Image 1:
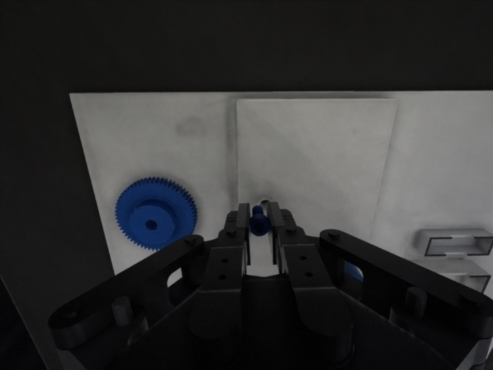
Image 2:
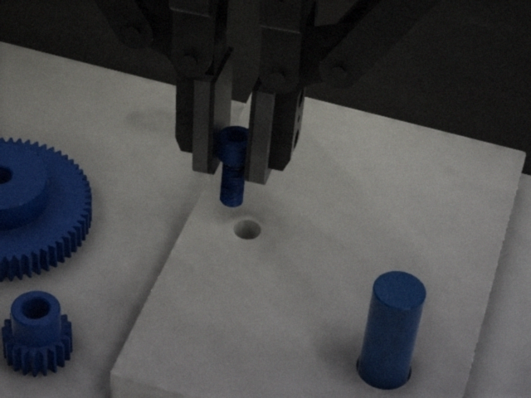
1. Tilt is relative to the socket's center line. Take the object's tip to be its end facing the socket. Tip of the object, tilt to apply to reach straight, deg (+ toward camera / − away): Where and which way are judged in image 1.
4.7°
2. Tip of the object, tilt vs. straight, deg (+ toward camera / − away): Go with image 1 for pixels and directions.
-4.7°
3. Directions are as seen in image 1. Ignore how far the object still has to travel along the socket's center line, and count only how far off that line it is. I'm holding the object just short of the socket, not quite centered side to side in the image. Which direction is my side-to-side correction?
Rightward.
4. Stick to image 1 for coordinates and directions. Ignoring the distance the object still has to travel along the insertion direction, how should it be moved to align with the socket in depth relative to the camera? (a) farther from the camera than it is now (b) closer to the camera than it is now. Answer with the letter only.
a
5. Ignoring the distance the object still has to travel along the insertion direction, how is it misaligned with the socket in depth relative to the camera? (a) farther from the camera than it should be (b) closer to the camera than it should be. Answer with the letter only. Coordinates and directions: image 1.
b
